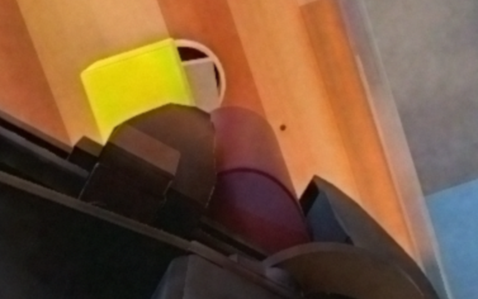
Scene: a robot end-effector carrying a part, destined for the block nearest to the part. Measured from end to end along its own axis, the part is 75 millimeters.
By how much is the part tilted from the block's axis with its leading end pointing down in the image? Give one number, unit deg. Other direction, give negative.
-1
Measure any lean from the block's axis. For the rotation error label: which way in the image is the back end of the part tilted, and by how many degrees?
Left, 4°
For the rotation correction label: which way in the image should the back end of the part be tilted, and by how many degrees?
Right, 4°
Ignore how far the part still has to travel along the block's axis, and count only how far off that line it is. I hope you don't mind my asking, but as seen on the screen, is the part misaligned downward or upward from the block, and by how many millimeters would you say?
Upward, 1.5 mm
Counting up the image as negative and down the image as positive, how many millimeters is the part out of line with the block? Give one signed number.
-1.5 mm
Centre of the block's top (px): (156, 152)
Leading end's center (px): (232, 149)
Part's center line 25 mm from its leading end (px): (233, 175)
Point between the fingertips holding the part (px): (238, 190)
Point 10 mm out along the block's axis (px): (155, 161)
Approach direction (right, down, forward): [-0.05, -0.12, 0.99]
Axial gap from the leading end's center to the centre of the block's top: 2.9 mm
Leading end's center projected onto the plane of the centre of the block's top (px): (231, 146)
